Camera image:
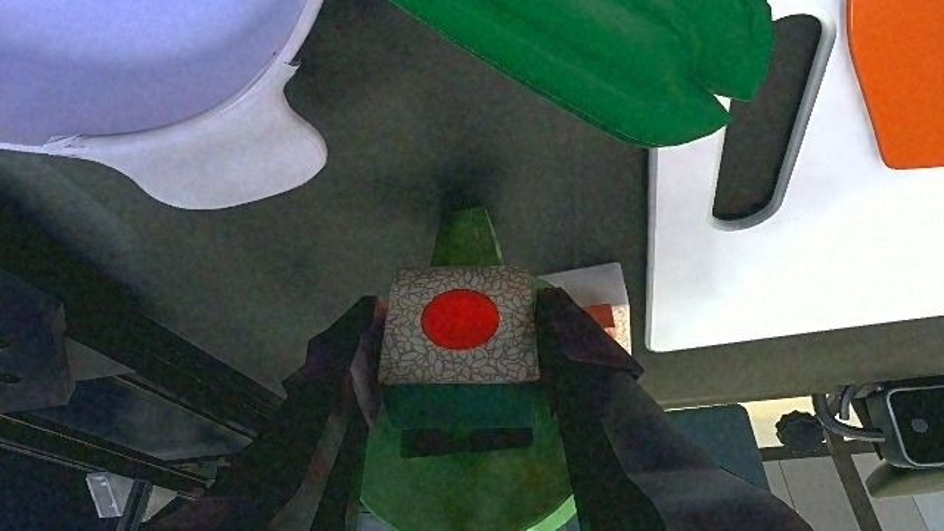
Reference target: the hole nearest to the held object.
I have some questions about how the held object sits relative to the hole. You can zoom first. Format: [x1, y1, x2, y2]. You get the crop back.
[280, 201, 610, 531]
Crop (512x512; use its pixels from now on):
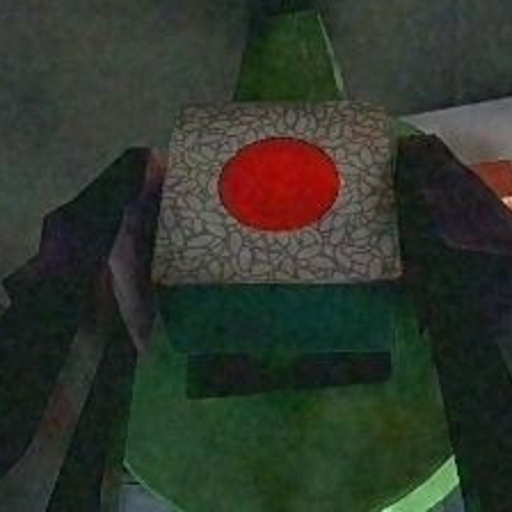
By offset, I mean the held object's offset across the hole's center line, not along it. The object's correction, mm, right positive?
-3.3 mm
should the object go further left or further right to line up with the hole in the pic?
further left
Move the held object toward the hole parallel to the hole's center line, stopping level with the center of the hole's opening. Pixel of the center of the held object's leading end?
x=301, y=282
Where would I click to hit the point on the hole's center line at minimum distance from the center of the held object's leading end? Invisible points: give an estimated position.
x=265, y=263
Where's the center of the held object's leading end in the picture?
x=283, y=257
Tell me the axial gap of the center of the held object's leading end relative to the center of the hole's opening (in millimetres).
11.6 mm
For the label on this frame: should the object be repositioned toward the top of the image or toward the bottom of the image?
Bottom
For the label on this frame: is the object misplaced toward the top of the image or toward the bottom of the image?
Top
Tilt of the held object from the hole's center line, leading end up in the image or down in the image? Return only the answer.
down
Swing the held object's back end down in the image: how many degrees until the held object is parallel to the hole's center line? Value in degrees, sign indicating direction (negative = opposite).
10
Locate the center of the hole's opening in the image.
x=284, y=287
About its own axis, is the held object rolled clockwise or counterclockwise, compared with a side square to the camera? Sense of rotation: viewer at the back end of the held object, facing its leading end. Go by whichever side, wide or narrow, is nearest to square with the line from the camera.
clockwise
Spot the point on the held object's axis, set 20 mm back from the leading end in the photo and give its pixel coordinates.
x=278, y=184
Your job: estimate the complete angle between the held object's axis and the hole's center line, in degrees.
18 deg
